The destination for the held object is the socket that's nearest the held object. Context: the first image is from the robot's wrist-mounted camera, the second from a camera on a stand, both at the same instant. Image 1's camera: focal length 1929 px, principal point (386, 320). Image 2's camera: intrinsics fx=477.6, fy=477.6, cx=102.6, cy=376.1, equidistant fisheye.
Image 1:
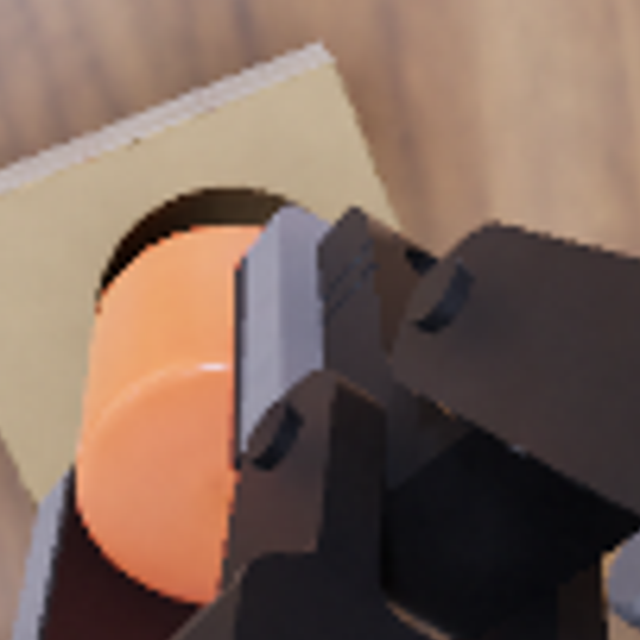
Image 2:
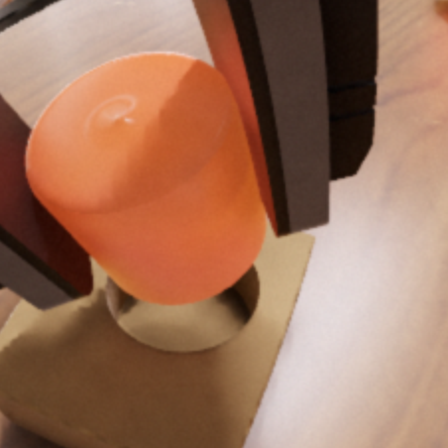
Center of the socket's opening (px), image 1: (230, 317)
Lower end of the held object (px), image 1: (232, 347)
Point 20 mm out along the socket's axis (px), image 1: (235, 363)
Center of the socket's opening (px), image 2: (182, 282)
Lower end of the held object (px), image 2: (180, 225)
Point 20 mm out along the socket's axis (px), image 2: (177, 204)
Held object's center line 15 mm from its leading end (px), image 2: (148, 168)
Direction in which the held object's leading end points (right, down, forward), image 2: [0.40, 0.24, 0.89]
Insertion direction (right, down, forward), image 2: [0.17, 0.42, 0.89]
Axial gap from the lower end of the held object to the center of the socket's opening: 15.1 mm
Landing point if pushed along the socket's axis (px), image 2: (183, 281)
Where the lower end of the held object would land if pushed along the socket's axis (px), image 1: (228, 314)

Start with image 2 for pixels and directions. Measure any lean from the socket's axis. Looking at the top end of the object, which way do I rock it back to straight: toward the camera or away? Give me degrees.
Away from the camera, 10°

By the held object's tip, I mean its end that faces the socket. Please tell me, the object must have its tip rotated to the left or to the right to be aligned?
To the left.

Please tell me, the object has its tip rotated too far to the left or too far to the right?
Too far to the right.

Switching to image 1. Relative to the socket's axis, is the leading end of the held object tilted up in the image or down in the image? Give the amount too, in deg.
17 degrees up
